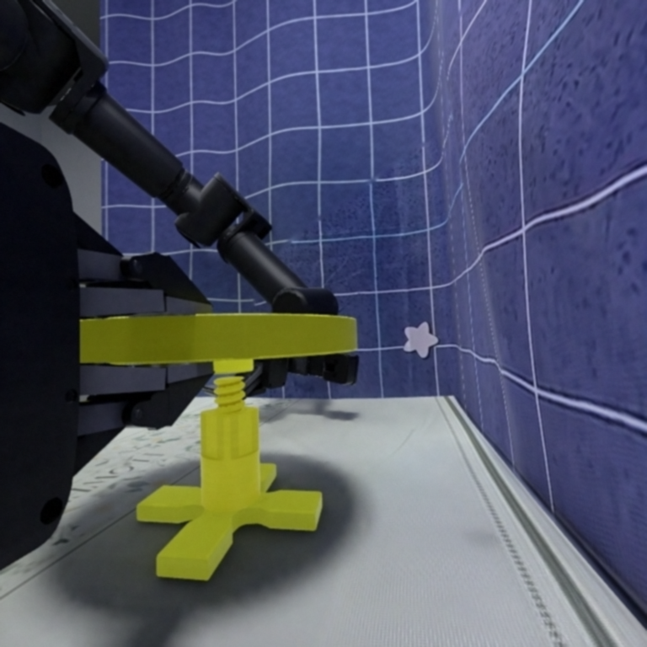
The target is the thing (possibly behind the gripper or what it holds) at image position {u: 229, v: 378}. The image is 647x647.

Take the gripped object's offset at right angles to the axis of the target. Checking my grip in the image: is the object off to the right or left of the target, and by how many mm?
Left, 4 mm
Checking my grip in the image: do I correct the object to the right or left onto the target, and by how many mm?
Right, 4 mm
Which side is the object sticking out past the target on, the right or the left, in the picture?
left
